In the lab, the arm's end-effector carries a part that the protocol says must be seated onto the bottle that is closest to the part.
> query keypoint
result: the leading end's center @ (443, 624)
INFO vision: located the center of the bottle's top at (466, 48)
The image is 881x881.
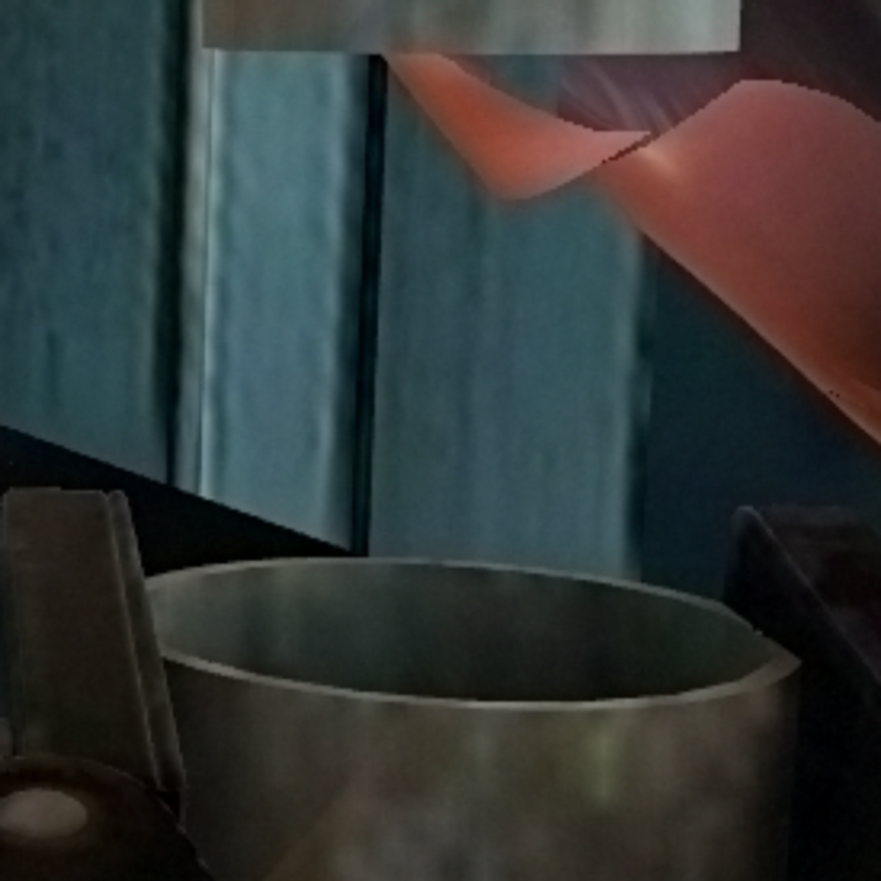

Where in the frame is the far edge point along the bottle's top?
(465, 43)
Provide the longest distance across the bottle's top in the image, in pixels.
531 px
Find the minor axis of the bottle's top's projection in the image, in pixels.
12 px
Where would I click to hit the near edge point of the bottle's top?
(466, 54)
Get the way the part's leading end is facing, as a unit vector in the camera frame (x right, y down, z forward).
[0.02, -0.99, -0.14]
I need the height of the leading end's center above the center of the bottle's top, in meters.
0.0325 m
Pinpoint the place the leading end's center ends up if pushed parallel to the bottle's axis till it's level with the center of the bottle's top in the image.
(460, 51)
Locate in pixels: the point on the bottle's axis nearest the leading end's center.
(449, 589)
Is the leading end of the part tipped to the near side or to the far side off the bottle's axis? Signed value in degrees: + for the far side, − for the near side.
1
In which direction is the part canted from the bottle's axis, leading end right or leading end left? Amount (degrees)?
right, 1°
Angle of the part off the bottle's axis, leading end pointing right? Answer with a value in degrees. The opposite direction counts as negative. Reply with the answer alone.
1
